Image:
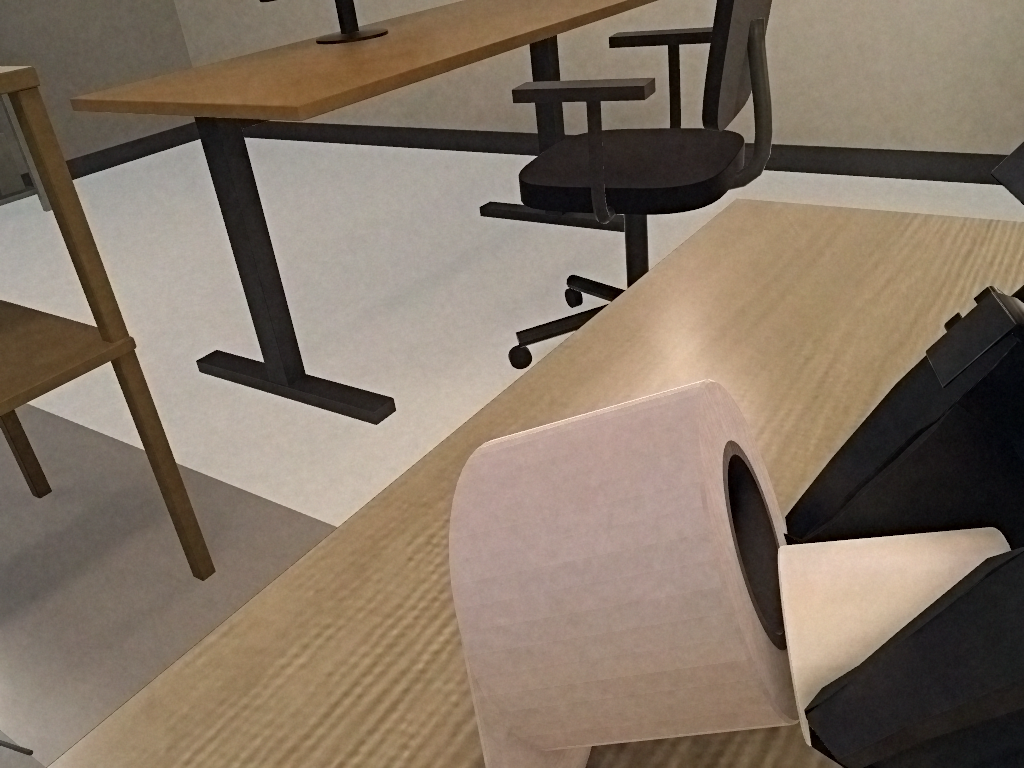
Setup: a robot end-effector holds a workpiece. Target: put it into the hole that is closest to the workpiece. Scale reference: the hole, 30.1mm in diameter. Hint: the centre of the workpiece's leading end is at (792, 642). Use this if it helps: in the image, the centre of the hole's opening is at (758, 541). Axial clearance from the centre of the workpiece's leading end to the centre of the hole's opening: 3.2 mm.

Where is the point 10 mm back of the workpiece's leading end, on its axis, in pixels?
(863, 639)
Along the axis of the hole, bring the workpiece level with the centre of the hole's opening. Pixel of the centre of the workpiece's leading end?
(771, 646)
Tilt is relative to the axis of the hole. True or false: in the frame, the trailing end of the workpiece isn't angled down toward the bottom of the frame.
False
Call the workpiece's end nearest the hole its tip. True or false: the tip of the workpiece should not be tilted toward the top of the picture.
True
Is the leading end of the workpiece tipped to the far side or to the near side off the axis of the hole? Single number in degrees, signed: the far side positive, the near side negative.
-7
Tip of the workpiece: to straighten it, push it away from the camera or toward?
Away
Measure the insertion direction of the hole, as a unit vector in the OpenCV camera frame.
[-0.87, 0.27, 0.41]
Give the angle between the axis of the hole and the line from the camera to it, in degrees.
78 degrees
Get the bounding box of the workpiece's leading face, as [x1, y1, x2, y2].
[776, 546, 808, 746]
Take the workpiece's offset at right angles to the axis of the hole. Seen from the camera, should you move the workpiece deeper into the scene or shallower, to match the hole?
Deeper
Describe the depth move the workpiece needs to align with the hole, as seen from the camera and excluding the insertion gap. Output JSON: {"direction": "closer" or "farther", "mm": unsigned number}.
{"direction": "farther", "mm": 9}
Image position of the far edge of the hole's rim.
(776, 543)
